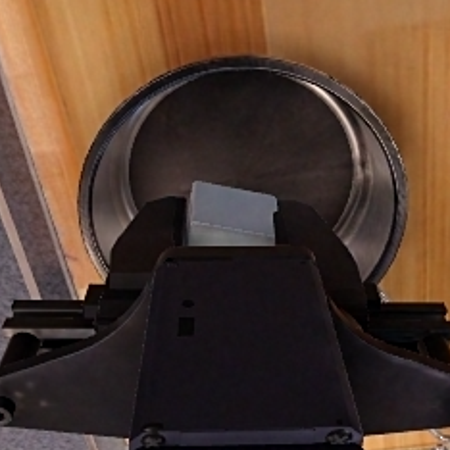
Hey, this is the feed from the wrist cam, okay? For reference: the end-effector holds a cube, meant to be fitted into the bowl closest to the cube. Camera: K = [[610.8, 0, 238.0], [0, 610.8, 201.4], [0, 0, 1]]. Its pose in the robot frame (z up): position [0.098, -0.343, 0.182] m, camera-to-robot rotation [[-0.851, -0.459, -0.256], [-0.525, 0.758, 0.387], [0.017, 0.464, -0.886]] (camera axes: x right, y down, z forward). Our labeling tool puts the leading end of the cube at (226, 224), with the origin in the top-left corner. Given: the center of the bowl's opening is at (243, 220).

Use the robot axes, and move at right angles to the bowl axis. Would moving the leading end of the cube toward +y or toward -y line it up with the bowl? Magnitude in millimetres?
3 mm -y
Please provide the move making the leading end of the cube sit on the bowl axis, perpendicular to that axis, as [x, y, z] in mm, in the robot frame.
[-3.8, -3.0, 0.0]
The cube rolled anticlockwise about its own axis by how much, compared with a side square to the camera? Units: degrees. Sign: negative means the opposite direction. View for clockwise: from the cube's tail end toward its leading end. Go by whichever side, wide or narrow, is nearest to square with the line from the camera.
-13
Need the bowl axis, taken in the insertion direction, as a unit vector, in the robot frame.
[0.00, 0.00, -1.00]
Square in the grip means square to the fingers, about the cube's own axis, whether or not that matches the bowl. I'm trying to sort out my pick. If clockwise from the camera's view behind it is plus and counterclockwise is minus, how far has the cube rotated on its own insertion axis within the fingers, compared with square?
11°
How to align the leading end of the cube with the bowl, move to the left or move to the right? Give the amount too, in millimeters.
5 mm right
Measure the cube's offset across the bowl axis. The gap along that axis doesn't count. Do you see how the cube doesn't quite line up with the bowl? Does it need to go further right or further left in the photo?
It needs to go further right.
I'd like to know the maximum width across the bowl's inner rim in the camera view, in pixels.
306
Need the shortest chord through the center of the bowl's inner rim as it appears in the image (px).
266
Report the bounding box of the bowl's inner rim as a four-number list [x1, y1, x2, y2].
[89, 71, 395, 338]
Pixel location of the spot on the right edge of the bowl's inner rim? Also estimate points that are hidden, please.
(394, 216)
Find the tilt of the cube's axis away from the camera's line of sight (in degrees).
31
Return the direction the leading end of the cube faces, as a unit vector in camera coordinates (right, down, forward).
[-0.03, -0.48, 0.88]
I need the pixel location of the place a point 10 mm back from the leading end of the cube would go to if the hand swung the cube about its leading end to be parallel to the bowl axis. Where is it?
(226, 242)
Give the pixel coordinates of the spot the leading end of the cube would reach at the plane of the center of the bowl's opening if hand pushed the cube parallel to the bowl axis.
(226, 222)
